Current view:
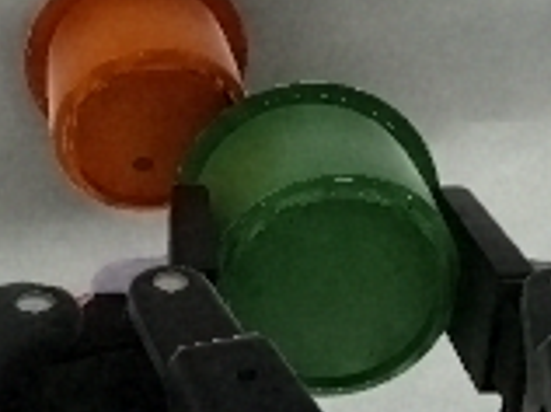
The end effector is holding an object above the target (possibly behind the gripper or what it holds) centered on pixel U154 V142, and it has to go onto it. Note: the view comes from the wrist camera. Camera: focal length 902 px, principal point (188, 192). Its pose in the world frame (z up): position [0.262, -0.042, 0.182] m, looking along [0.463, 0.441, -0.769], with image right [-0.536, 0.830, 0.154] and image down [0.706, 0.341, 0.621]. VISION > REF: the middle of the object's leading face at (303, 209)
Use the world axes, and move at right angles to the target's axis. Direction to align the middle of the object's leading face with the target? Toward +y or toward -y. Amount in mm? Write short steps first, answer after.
Move to the right ≈ -25.0 mm, along [-0.74, 0.67, 0.00]
Move further from the camera ≈ -19.2 mm, along [0.67, 0.74, 0.00]
y: -25.0 × 0.67 + -19.2 × 0.74 = -31.0 mm
Answer: -y, 31.0 mm
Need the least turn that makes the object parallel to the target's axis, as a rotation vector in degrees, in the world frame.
[-15, 10, 0]
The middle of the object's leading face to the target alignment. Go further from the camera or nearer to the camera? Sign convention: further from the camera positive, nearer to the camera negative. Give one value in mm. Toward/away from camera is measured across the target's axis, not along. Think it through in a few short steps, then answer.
Leading end at (303, 209), target at (154, 142)
Gap along the axis ≈ 11.4 mm
Pushed straight on, it lands at (290, 175)
Its miss has a component of 72.0 px further from the camera
Scale that way ≈ 3.75 px/mm
Offset = 72.0 / 3.75 = 19.2 mm
Answer: -19.2
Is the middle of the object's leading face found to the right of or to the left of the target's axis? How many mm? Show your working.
Leading end at (303, 209), target at (154, 142)
Gap along the axis ≈ 11.4 mm
Pushed straight on, it lands at (290, 175)
Its miss has a component of 119.7 px to the right
Scale that way ≈ 4.78 px/mm
Offset = 119.7 / 4.78 = 25.0 mm
Answer: right, 25.0 mm
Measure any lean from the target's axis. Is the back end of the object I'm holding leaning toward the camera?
Yes.
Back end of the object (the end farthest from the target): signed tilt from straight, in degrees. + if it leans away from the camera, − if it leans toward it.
-17°
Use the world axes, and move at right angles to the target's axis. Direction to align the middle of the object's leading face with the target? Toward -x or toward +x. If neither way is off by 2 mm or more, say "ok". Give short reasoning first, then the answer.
Move to the right ≈ -25.0 mm, along [-0.74, 0.67, 0.00]
Move further from the camera ≈ -19.2 mm, along [0.67, 0.74, 0.00]
x: -25.0 × -0.74 + -19.2 × 0.67 = 5.6 mm
Answer: +x
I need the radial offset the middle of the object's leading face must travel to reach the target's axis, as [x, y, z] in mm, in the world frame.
[5.8, -31.0, 0.0]
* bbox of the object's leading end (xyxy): [171, 80, 436, 324]
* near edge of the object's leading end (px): (271, 85)
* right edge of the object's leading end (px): (434, 171)
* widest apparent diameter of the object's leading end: 268 px
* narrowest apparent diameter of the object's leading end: 241 px
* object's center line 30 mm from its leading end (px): (328, 278)
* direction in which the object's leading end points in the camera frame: [-0.03, -0.39, 0.92]
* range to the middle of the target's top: 18.4 cm
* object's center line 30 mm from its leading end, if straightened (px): (345, 315)
